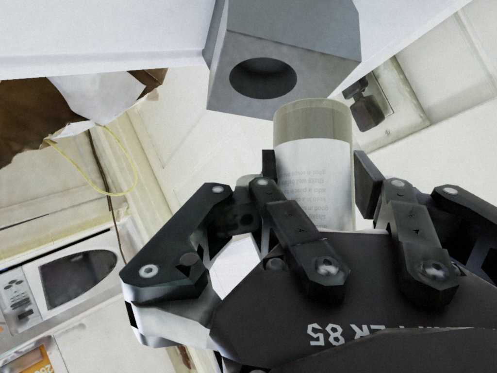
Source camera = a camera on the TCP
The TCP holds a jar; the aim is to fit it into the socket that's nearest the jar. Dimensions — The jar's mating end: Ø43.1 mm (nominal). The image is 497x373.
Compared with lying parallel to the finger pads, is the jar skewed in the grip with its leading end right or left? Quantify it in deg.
right, 0.6°
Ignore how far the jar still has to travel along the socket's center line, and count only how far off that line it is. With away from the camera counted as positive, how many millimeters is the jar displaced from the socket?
-19.0 mm
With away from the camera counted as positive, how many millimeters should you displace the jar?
19.0 mm
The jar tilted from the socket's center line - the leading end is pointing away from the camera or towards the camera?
towards
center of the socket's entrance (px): (262, 80)
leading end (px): (311, 113)
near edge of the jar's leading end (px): (315, 96)
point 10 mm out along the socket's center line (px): (262, 93)
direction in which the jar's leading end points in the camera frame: [0.02, -0.98, 0.17]
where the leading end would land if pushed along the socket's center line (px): (310, 60)
